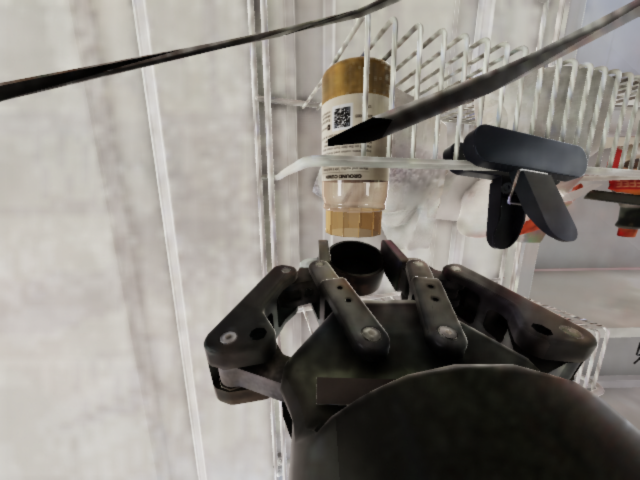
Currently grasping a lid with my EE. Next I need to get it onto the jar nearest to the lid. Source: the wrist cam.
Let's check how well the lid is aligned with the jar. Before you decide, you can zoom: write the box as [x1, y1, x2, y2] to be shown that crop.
[300, 200, 410, 310]
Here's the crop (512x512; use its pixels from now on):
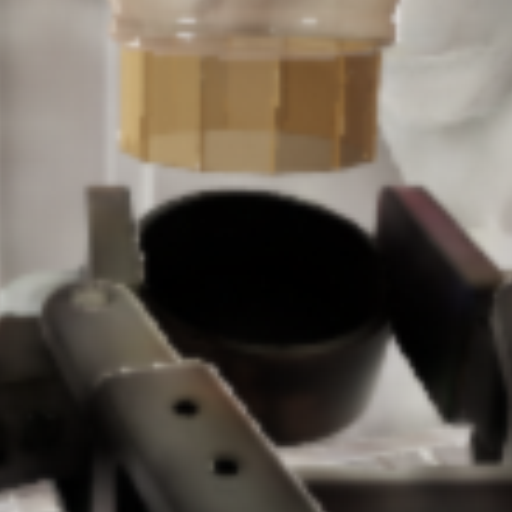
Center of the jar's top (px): (246, 150)
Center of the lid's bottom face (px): (258, 262)
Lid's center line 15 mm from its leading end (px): (248, 335)
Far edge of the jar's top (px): (248, 130)
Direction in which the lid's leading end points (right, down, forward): [0.03, -0.84, -0.53]
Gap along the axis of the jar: 18.7 mm
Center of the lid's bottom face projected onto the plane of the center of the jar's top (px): (263, 146)
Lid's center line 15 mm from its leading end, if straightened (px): (255, 351)
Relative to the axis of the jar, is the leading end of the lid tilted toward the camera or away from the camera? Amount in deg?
Toward, 20°
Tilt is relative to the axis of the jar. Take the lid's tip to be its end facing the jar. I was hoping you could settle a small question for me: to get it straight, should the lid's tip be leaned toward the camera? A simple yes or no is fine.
No
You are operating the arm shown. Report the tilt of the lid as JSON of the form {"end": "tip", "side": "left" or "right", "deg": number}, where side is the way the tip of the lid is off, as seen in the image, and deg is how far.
{"end": "tip", "side": "right", "deg": 5}
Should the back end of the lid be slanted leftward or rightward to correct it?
It should be slanted rightward.
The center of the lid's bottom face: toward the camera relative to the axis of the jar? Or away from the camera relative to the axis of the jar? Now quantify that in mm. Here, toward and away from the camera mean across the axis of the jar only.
Hard to tell from this view: somewhere between 6.0 mm toward and 12.0 mm away. I'd look again from closer, or from another side.
